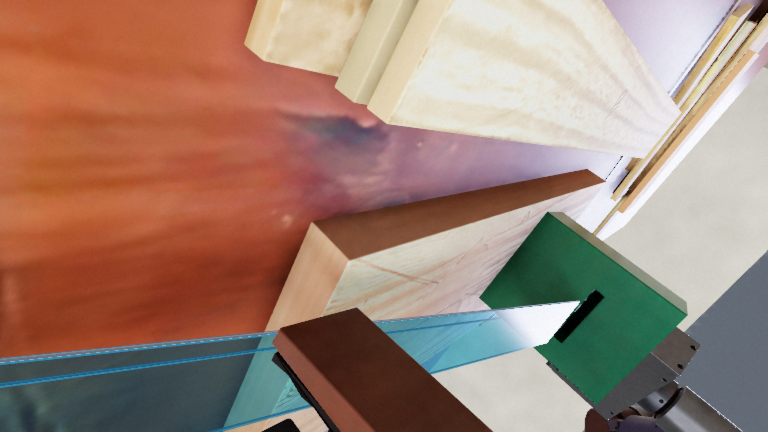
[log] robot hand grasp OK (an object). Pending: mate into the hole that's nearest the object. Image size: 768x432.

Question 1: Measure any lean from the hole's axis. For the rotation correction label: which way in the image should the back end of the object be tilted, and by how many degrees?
Right, 8°

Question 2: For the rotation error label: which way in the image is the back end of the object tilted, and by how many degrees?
Left, 8°

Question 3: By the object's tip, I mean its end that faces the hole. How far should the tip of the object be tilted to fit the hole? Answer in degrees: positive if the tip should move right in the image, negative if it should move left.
-8°

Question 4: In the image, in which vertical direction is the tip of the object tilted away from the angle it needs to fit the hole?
Down

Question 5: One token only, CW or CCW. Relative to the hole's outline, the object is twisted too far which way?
CCW

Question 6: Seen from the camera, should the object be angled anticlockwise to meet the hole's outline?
No

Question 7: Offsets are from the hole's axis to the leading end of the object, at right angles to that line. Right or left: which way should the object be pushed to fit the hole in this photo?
It should be pushed to the right.

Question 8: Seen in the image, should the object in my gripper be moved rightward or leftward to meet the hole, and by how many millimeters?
Rightward, 8.0 mm

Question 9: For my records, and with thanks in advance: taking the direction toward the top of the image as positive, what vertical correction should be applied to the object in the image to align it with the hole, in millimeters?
+3.7 mm
